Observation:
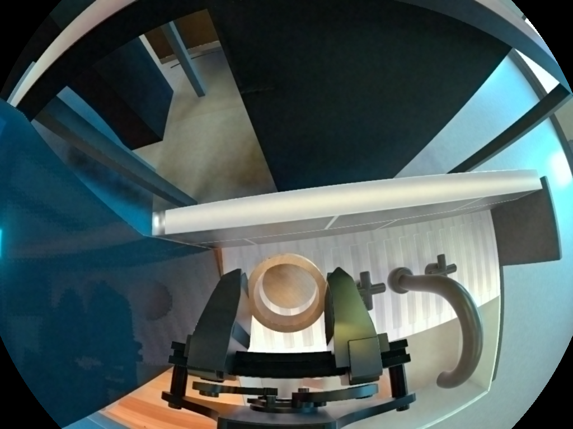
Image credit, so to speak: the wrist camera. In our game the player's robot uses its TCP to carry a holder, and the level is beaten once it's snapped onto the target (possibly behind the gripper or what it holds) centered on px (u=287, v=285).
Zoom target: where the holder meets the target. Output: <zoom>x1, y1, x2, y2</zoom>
<zoom>240, 230, 350, 340</zoom>
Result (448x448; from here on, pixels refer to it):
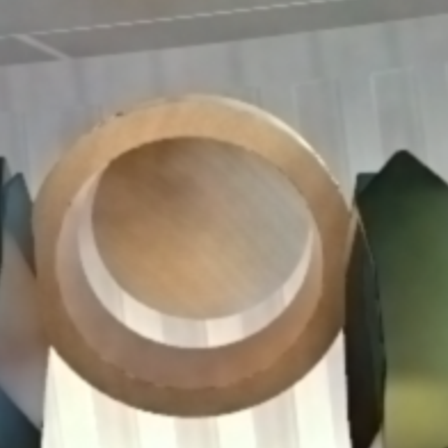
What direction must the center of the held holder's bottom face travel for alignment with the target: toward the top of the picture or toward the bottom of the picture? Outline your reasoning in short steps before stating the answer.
Leading end at [194, 239], target at [195, 227]
Gap along the axis ≈ 30.0 mm
Pushed straight on, it lands at [201, 218]
Its miss has a component of 8.5 px toward the top of the picture
Scale that way ≈ 5.69 px/mm
Offset = 8.5 / 5.69 = 1.5 mm
=> Down
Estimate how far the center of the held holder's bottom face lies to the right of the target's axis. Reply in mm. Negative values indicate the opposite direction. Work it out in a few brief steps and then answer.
Leading end at [194, 239], target at [195, 227]
Gap along the axis ≈ 30.0 mm
Pushed straight on, it lands at [201, 218]
Its miss has a component of 6.2 px to the right
Scale that way ≈ 5.85 px/mm
Offset = 6.2 / 5.85 = 1.1 mm
=> +1.1
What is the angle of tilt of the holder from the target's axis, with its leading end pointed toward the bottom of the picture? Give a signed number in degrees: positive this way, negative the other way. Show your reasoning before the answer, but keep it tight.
Leading end at [194, 239]
10 mm back along its center line: [190, 256]
If it were straight, that would be at [191, 249]
The difference has a component of 7.7 px toward the bottom of the picture
At about 7.66 px/mm, that's 7.7 / 7.66 = 1.0 mm
Its tail end leans asin(1.0 / 10) = 6° that way, so its leading end points toward the top of the picture
=> -6
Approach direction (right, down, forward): [0.04, 0.22, 0.97]
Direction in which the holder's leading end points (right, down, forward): [0.05, 0.12, 0.99]
